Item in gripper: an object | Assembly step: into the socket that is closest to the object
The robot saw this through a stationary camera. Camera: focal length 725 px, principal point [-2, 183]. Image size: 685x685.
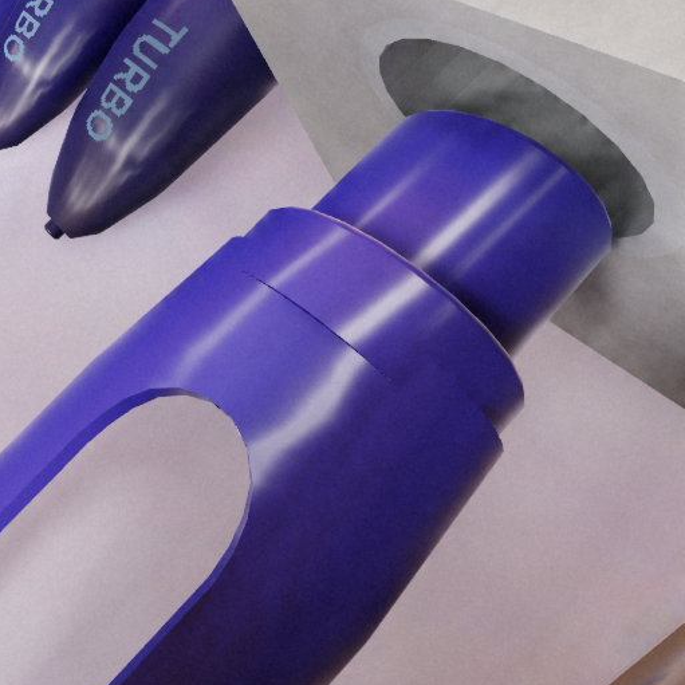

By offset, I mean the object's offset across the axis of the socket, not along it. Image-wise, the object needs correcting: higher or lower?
Higher

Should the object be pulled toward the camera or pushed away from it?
pulled

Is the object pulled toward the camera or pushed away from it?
pushed

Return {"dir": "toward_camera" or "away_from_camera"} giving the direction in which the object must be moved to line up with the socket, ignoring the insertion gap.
{"dir": "toward_camera"}

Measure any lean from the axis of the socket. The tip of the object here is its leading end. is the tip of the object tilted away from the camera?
yes

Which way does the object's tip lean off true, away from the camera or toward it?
Away
